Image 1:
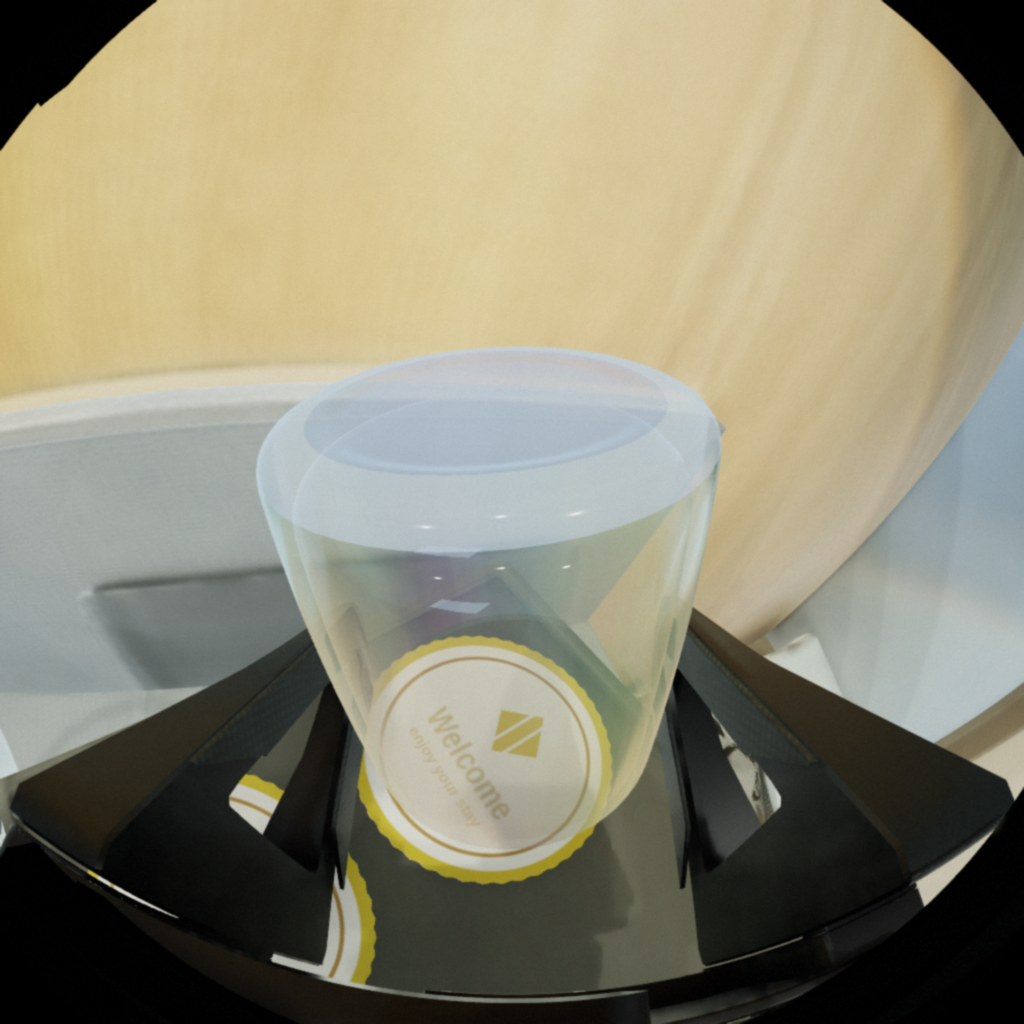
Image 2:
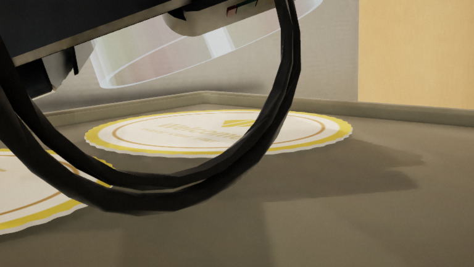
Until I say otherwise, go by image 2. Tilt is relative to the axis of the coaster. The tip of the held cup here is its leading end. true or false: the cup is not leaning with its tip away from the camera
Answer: true
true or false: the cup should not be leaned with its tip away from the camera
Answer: false
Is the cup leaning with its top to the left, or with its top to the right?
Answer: Top to the left
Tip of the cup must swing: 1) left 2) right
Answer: 1
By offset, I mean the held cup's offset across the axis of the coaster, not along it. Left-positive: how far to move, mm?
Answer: -1.3 mm
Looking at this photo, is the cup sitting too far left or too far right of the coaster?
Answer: It's sitting too far left.
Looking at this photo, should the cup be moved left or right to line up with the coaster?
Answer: It should be moved right.
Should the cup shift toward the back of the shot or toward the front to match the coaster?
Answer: Toward the front
